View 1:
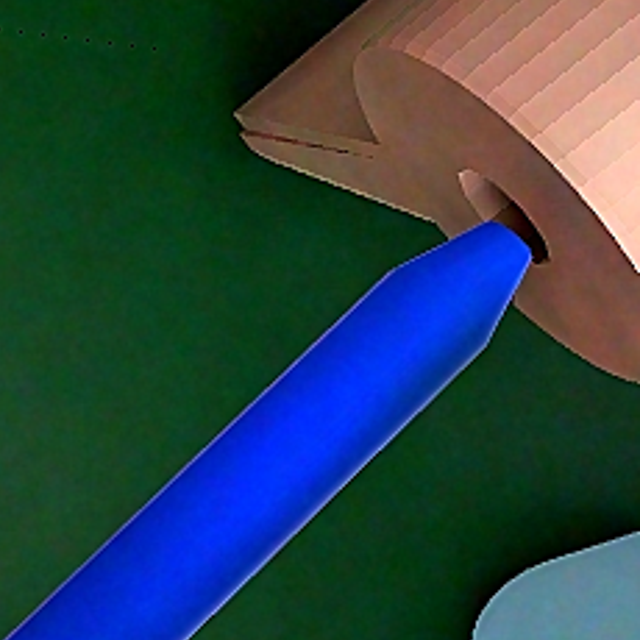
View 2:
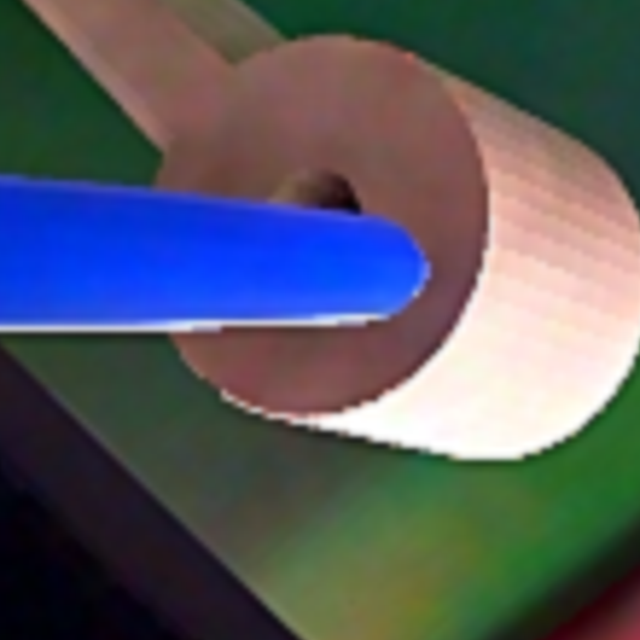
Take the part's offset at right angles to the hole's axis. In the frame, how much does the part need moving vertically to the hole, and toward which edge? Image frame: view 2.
1 mm, toward the top edge

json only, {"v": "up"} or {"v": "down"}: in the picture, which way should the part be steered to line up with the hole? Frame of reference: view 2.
{"v": "up"}

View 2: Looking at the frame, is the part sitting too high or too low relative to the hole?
Too low

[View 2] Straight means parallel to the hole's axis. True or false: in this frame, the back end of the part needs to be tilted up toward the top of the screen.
True

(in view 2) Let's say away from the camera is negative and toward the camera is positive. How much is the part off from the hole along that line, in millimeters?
+9 mm
